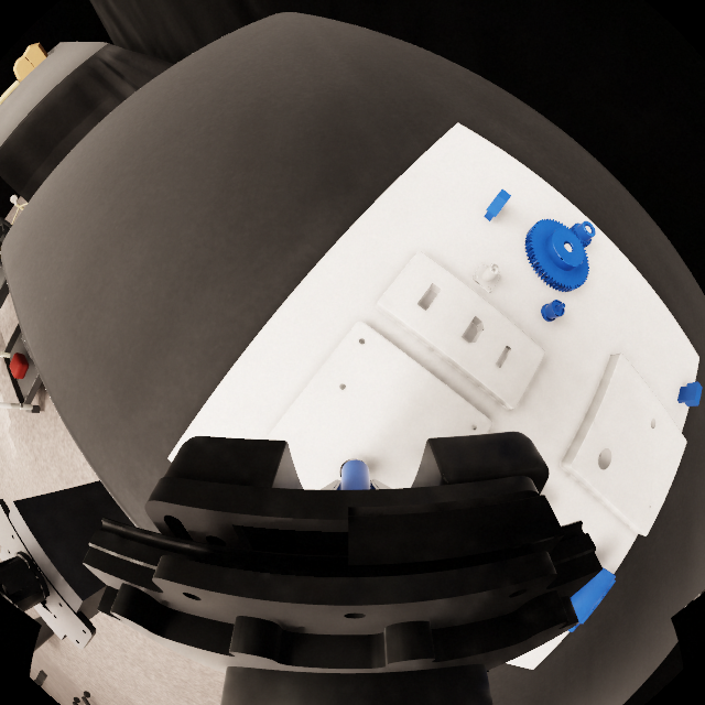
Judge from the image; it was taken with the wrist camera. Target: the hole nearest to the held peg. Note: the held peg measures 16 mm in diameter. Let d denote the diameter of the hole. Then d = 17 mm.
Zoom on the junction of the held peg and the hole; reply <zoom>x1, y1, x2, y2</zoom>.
<zoom>290, 420, 410, 540</zoom>
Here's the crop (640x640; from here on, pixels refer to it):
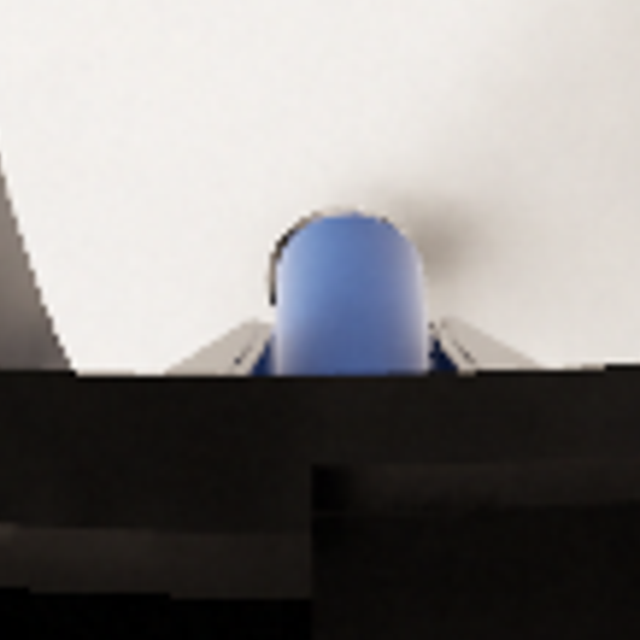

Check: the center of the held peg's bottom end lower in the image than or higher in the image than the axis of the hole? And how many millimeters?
Higher, 1.7 mm

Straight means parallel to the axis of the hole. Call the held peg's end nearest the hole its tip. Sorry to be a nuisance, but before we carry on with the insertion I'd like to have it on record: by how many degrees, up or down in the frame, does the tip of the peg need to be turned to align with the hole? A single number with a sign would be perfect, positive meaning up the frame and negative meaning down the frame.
-15°

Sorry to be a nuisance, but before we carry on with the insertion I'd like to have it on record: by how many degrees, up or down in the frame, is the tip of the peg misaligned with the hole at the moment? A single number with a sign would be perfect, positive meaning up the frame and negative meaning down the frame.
+15°
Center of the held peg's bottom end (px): (350, 275)
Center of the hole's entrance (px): (343, 280)
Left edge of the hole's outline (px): (267, 280)
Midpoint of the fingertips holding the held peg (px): (344, 353)
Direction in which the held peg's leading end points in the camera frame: [0.00, -0.10, 0.99]
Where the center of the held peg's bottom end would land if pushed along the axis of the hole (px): (348, 265)
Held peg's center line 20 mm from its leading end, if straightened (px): (355, 318)
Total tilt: 15 degrees
